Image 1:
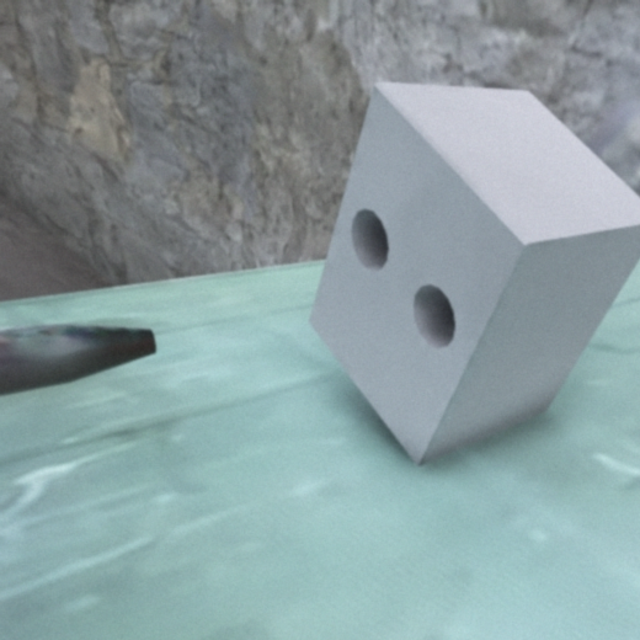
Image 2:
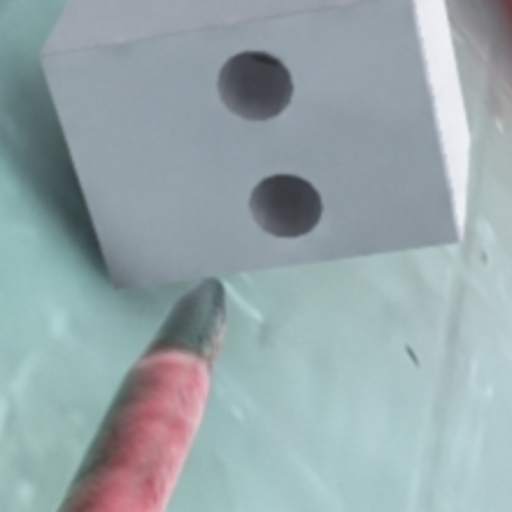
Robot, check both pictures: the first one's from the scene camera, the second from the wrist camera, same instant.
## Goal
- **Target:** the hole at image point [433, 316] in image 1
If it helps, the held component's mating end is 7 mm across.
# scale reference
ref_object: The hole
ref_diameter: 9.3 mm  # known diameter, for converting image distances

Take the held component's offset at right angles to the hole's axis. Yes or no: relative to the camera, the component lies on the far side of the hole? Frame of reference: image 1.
Yes
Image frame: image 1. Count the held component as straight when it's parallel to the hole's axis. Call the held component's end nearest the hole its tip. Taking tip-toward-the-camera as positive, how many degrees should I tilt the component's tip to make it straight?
-5 degrees
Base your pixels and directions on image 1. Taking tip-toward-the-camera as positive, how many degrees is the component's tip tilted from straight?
5 degrees
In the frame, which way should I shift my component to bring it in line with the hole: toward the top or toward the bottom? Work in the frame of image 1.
bottom
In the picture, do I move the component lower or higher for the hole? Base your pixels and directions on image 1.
Move it lower in the picture.
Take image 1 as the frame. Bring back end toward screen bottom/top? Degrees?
Toward screen bottom, 5°
